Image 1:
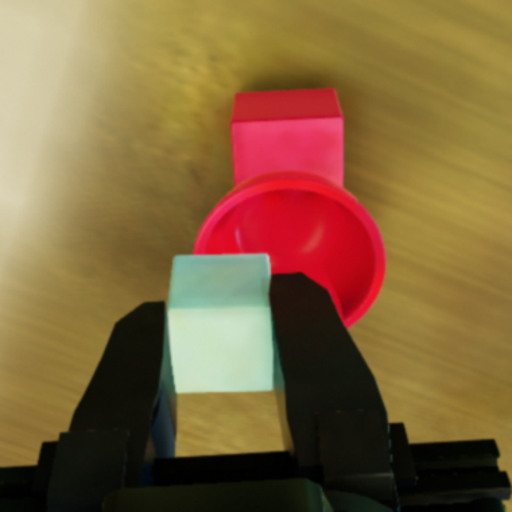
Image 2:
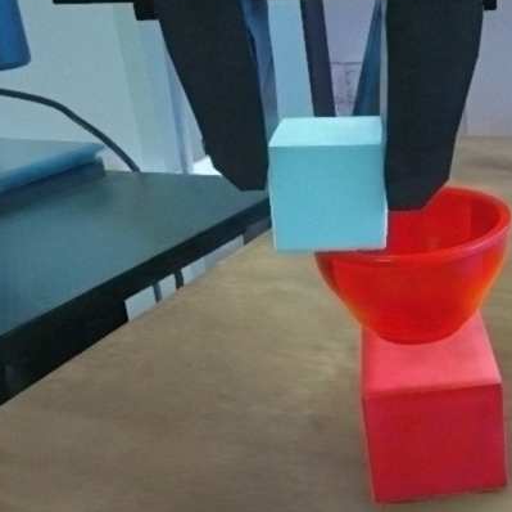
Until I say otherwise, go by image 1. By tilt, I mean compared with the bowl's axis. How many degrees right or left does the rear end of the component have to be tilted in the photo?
3° left.
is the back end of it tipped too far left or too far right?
right
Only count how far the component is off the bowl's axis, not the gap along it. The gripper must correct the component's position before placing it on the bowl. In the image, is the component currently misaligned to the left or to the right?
To the left
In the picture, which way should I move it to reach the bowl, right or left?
right
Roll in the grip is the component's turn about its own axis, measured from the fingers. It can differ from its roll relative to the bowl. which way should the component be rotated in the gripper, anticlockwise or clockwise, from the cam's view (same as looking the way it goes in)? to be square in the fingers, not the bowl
anticlockwise
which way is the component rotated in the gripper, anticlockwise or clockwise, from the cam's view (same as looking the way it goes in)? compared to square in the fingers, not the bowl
clockwise
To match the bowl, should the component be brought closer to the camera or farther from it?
Closer
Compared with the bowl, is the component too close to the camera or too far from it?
Too far
